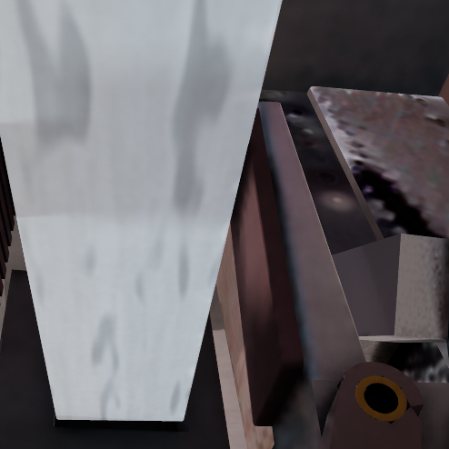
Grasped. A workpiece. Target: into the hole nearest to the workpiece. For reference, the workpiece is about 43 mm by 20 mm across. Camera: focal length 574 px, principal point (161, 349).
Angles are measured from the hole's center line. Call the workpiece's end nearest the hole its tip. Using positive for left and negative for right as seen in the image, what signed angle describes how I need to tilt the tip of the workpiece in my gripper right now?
4°
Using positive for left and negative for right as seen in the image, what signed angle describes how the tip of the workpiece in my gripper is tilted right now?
-4°
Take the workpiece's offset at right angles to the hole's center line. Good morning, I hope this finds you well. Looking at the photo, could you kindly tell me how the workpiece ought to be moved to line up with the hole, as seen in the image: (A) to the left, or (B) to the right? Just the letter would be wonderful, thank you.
B
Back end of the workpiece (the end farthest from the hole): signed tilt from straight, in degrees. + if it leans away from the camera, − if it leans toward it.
-9°
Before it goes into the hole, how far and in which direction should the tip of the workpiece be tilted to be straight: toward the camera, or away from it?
9° toward the camera
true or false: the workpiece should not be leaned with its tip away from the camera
true
